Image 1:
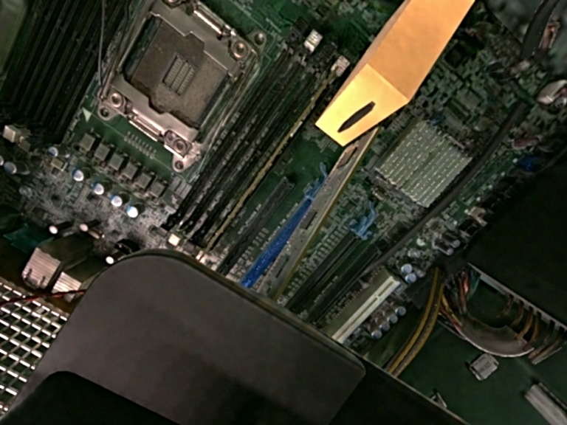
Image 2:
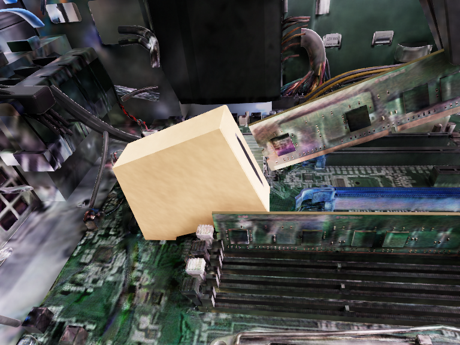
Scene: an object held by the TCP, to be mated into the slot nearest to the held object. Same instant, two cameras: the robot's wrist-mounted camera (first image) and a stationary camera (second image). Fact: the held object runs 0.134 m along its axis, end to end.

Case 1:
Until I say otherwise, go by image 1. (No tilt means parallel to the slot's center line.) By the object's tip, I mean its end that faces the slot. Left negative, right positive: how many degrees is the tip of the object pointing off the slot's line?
-1.6°
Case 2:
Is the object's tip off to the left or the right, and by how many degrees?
The left, 1.6°
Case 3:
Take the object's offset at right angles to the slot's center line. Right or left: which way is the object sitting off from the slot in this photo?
right
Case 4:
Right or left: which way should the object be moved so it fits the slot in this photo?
left
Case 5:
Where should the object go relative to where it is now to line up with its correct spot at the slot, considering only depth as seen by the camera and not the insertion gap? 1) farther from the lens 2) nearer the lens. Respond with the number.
2
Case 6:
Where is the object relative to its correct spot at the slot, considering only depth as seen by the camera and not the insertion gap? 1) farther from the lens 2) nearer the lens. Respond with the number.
1
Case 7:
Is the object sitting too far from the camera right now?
Yes
